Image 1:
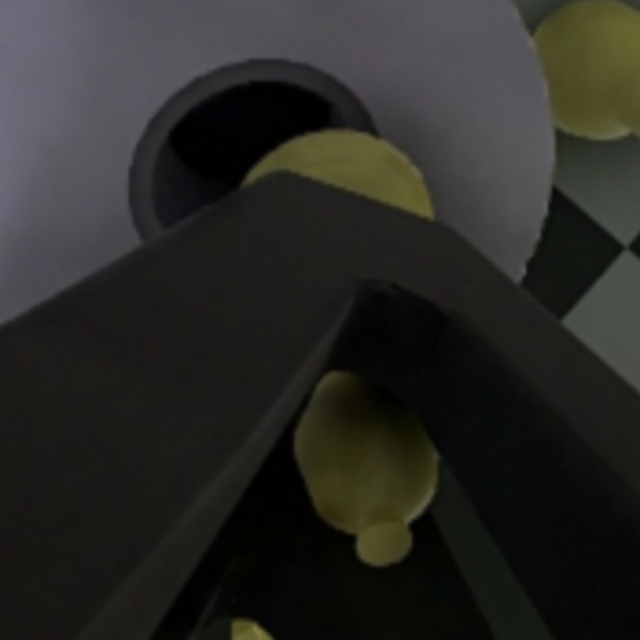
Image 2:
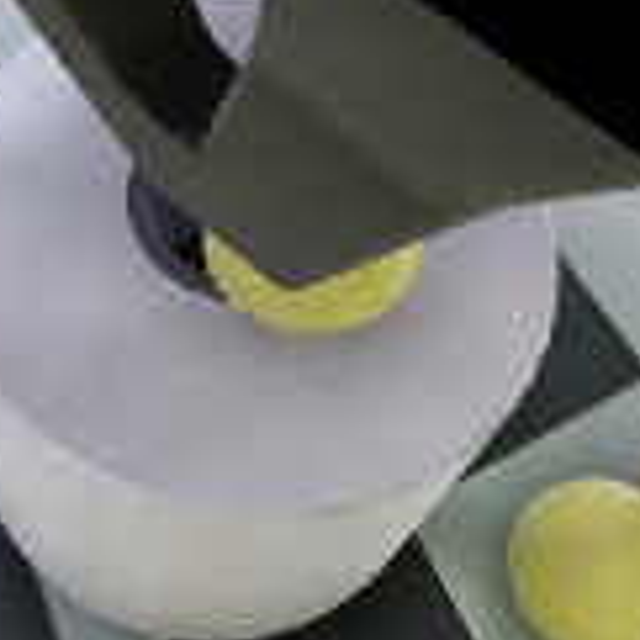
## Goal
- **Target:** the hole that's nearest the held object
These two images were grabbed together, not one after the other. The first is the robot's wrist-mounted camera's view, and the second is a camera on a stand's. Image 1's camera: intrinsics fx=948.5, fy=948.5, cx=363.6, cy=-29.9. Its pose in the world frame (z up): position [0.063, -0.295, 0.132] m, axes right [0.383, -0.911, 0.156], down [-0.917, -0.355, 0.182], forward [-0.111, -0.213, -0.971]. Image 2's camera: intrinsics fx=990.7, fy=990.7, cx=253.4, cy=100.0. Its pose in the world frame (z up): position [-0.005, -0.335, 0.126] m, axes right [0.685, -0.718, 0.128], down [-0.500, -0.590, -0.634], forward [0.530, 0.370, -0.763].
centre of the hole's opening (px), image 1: (257, 179)
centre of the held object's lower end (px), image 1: (329, 218)
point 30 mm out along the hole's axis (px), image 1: (285, 407)
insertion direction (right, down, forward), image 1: [-0.16, -0.18, 0.97]
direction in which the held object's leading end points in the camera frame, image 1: [-0.09, -0.28, 0.96]
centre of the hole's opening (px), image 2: (255, 196)
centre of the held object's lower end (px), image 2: (310, 242)
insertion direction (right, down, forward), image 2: [-0.13, 0.63, 0.76]
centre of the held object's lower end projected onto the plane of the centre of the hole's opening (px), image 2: (307, 252)
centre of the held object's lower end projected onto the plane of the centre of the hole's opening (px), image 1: (327, 210)

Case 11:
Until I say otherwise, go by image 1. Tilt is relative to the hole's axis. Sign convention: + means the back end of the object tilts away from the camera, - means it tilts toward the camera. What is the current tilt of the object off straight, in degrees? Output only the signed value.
+5

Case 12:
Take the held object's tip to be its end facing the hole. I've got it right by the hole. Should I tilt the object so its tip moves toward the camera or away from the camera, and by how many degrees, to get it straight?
Tip away from the camera, 5°

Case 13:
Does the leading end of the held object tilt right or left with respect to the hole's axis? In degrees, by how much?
right, 5°

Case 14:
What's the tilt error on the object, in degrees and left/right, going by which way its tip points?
5° right

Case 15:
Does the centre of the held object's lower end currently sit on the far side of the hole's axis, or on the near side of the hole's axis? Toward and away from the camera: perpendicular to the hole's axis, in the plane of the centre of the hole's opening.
far side

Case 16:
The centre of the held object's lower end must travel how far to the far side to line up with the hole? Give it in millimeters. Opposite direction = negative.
-4

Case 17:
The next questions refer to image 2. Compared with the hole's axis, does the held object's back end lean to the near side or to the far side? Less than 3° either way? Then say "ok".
near side

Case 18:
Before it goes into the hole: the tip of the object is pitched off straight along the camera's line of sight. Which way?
Away from the lens
